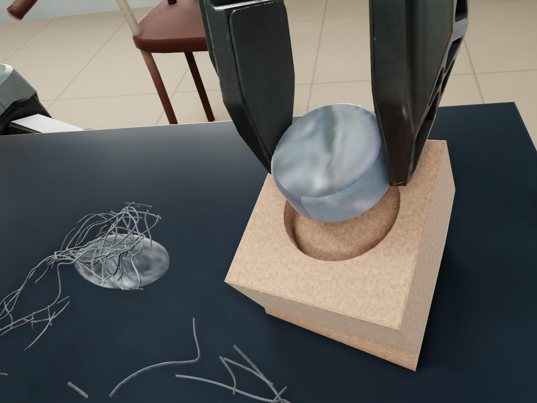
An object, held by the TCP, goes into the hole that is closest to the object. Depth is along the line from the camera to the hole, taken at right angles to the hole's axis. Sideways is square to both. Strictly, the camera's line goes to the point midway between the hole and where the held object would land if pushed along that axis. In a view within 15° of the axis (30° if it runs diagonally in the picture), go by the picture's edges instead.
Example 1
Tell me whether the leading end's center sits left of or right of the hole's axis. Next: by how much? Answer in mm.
5.4 mm right
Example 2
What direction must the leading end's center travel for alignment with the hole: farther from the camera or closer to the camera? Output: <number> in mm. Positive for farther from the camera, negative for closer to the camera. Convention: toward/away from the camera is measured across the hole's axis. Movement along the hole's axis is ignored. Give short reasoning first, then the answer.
Leading end at (338,172), hole at (338,204)
Gap along the axis ≈ 10.4 mm
Pushed straight in, it lands at (347,188)
Its miss has a component of 9.6 px farther from the camera
Scale that way ≈ 2.46 px/mm
Offset = 9.6 / 2.46 = 3.9 mm
So: -3.9
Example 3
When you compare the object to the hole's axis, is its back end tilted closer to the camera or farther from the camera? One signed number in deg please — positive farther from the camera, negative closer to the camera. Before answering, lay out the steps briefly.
If it were straight, the object would be seen about 37° from end-on
It's seen about 38° from end-on
Its back end leans 38 - 37 = 1° farther from the camera, so its leading end points closer to the camera
So: 1
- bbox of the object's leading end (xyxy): [285, 126, 396, 223]
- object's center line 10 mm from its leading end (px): (328,154)
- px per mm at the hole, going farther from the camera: 2.5
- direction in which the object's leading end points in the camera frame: [0.43, 0.49, 0.76]
